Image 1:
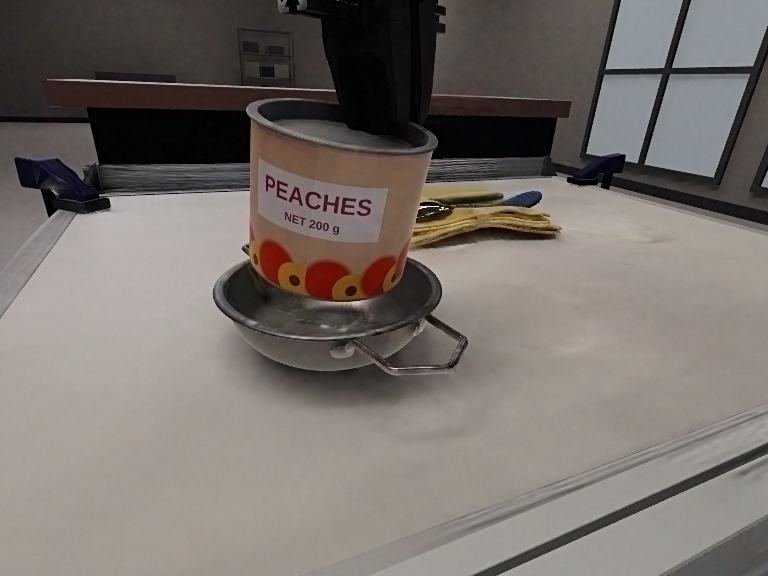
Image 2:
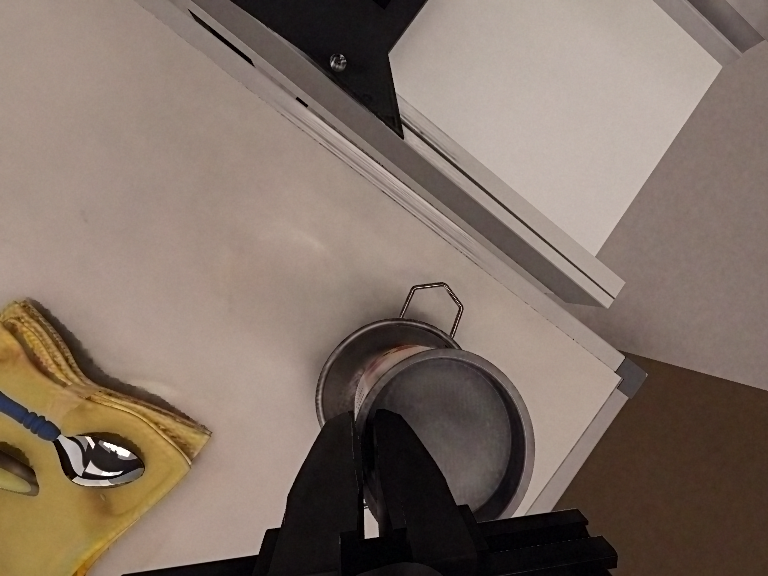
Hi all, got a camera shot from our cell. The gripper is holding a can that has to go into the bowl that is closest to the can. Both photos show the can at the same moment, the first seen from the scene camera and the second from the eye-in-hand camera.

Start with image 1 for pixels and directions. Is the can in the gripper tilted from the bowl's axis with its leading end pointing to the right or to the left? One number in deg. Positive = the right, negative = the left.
-7
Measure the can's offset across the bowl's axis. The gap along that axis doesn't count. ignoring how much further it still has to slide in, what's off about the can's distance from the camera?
it's too close
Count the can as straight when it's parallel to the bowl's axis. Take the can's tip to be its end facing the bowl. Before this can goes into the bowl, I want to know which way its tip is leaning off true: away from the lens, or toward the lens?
Away from the lens
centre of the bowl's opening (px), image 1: (331, 280)
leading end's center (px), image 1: (328, 257)
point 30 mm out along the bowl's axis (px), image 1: (330, 214)
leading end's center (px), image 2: (411, 402)
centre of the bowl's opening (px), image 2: (397, 398)
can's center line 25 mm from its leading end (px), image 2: (423, 417)
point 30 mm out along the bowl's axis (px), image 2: (405, 426)
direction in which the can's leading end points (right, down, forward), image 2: [-0.12, 0.16, 0.98]
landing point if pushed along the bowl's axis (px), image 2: (407, 392)
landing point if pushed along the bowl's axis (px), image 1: (329, 286)
